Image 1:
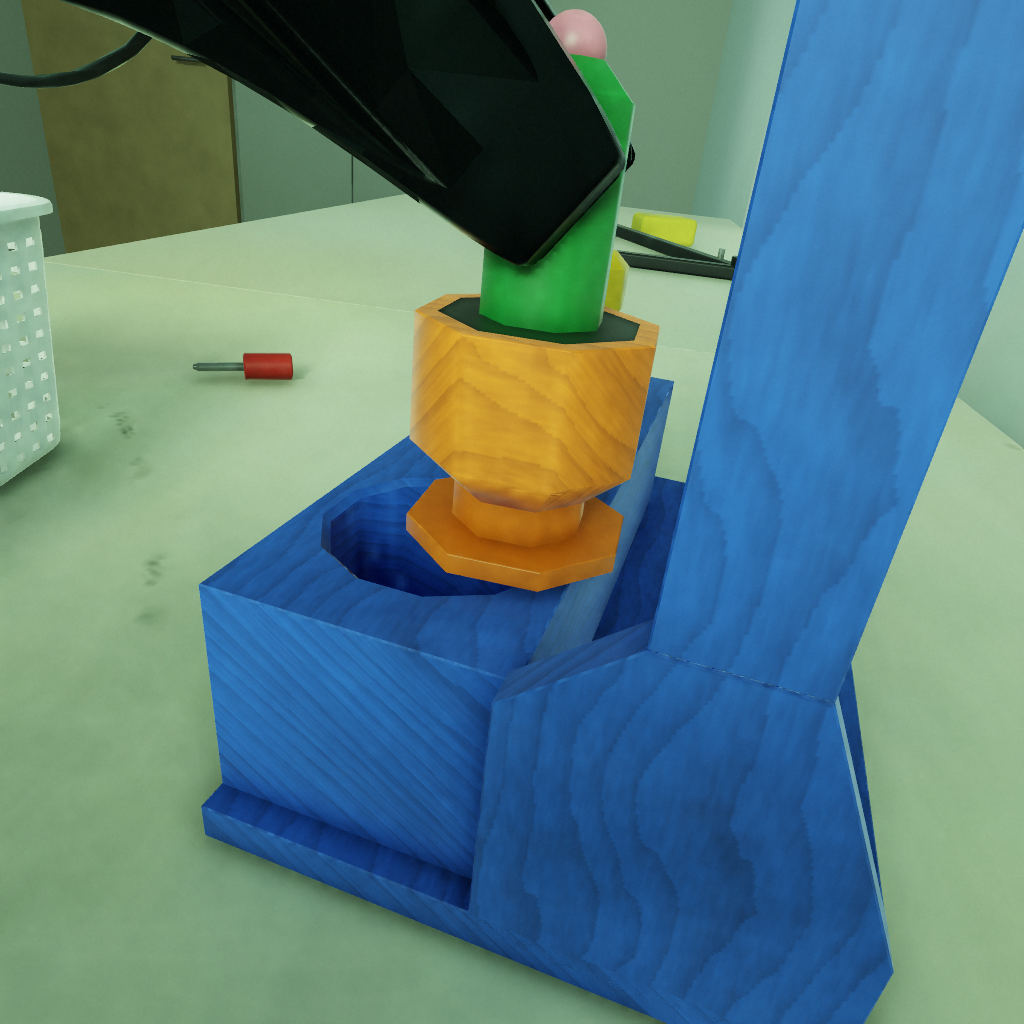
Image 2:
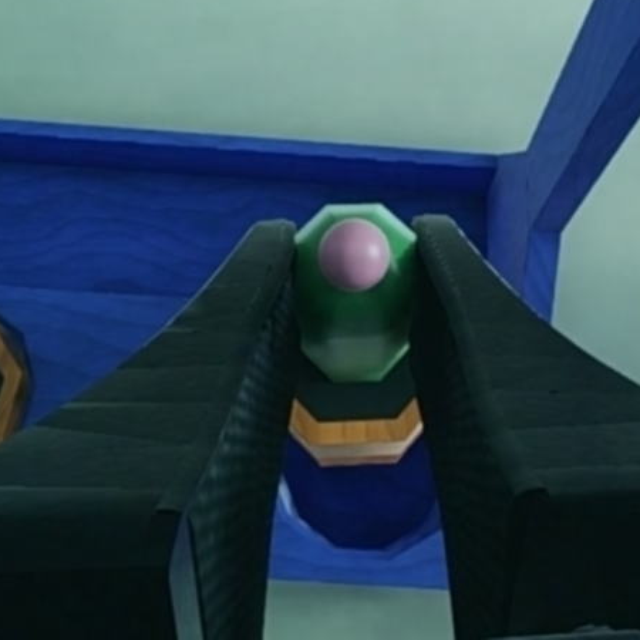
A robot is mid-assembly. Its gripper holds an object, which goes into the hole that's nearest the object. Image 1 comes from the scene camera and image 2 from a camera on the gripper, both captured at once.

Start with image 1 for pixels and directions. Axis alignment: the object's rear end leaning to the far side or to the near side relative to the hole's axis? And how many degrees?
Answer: 1° to the far side
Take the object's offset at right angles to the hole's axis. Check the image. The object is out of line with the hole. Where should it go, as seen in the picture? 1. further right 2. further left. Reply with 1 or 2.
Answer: 2
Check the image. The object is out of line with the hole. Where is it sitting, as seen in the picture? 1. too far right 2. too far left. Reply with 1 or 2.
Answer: 1
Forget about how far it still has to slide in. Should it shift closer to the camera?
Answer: No
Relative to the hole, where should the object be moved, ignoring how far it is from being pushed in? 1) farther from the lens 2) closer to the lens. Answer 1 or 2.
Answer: 1
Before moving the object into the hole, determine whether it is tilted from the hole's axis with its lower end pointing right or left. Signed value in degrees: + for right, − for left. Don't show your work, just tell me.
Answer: 0
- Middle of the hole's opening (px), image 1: [443, 528]
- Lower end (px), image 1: [516, 531]
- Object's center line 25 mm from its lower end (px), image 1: [530, 411]
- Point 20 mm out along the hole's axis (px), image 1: [449, 434]
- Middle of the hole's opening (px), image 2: [368, 435]
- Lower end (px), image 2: [357, 369]
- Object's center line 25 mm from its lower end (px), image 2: [356, 345]
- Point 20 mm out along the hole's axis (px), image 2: [370, 424]
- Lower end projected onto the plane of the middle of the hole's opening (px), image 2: [357, 370]
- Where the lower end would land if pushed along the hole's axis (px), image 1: [515, 537]
